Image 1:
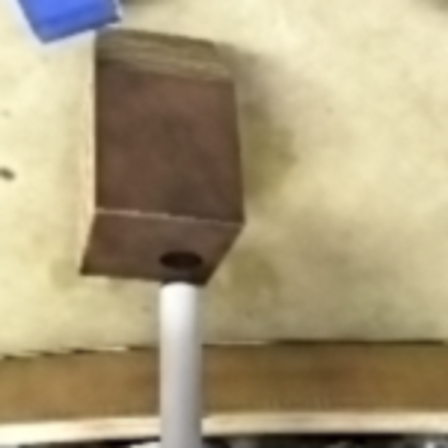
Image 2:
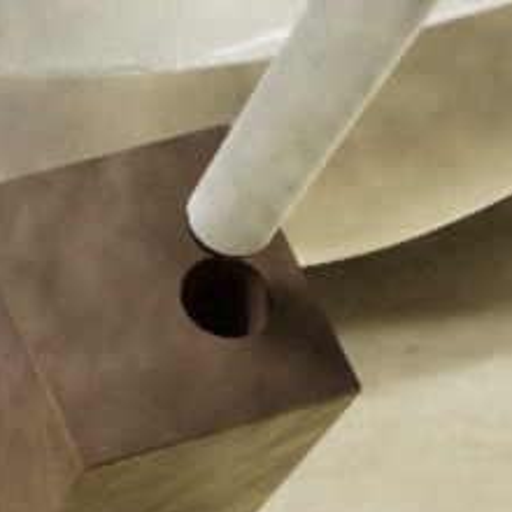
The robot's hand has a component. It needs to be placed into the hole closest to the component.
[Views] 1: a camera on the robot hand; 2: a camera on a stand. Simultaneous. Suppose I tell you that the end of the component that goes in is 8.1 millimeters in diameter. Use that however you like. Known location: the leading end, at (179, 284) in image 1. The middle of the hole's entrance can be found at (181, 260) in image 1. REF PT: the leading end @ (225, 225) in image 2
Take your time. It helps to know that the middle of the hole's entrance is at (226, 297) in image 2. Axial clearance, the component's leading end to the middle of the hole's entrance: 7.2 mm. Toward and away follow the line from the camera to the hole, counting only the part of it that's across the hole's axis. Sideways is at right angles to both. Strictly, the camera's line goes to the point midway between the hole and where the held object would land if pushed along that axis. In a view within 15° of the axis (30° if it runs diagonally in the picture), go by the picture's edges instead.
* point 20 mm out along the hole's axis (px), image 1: (182, 349)
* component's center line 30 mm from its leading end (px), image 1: (180, 428)
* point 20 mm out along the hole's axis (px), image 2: (309, 165)
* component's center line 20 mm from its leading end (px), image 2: (319, 82)
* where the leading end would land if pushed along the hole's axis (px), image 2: (200, 270)
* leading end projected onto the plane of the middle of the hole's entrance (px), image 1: (178, 253)

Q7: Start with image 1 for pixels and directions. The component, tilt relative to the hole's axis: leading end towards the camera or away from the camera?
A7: towards

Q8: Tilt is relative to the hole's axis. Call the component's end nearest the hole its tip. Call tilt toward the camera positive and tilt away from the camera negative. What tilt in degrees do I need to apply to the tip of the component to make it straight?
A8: -2.1°

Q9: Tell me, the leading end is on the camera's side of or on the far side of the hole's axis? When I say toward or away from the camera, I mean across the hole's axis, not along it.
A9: camera's side

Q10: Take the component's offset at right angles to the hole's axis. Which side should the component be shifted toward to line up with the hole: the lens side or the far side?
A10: the far side

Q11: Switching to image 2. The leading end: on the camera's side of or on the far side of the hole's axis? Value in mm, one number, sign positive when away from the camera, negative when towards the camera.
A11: 1.3

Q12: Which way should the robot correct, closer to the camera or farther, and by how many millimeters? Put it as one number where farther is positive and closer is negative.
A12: -1.3 mm
